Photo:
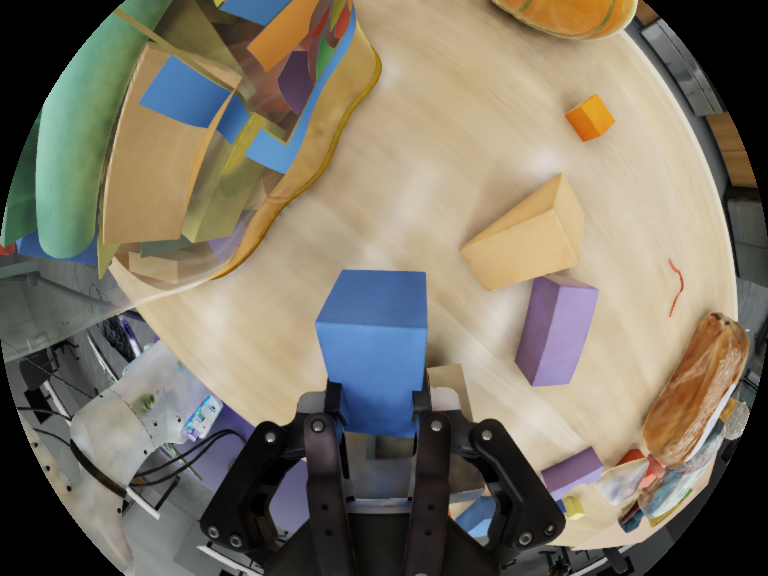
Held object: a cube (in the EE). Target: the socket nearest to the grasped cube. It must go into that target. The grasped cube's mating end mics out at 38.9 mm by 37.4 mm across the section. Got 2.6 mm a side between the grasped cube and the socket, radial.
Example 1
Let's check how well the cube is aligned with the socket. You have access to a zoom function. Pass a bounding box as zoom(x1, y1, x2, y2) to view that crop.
zoom(280, 230, 530, 480)
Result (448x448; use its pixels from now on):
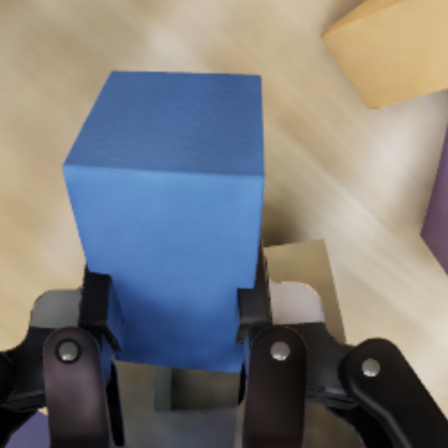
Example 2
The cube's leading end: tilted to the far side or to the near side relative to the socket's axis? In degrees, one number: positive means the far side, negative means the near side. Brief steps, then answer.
If it were straight, the cube would be seen about 31° from end-on
It's seen about 33° from end-on
Its rear end leans 33 - 31 = 2° to the far side, so its leading end points to the near side
Answer: -2
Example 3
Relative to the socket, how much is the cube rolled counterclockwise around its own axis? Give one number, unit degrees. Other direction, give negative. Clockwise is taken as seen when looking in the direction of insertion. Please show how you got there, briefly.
Across its leading end, its midline runs from (127, 310) to (245, 319)
Matched to the socket, that would run from (126, 314) to (245, 314)
So it's rolled about 6° clockwise
Answer: -6
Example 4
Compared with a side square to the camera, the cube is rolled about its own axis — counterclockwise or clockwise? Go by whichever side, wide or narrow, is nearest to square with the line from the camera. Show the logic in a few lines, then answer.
Across its leading end, its midline runs from (127, 310) to (245, 319)
Square to the camera, that would run from (126, 318) to (244, 310)
So it's rolled about 10° clockwise
Answer: Clockwise
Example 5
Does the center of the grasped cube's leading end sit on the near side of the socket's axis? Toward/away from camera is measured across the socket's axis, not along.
No
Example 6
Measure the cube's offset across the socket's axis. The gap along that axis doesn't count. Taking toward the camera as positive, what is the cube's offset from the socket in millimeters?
-6.5 mm
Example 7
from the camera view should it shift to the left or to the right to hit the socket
to the right
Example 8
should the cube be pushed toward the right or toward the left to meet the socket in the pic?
toward the right
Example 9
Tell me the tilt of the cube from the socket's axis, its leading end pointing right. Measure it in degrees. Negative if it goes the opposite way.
-10
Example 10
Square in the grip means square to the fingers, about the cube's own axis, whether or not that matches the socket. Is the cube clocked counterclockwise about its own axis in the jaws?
No
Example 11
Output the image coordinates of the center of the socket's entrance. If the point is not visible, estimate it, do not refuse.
(218, 348)
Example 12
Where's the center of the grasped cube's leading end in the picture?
(185, 315)
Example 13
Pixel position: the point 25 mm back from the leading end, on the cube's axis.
(182, 266)
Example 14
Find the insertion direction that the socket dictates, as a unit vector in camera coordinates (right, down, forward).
[0.19, 0.79, 0.58]
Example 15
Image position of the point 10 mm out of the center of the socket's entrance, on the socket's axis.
(213, 335)
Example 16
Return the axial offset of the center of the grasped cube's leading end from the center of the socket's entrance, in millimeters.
17.5
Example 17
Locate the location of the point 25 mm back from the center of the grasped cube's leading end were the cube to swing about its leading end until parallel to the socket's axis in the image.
(167, 273)
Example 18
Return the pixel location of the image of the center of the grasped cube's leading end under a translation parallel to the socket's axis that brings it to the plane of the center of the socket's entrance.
(195, 338)
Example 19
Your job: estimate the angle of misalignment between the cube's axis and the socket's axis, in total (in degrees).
10
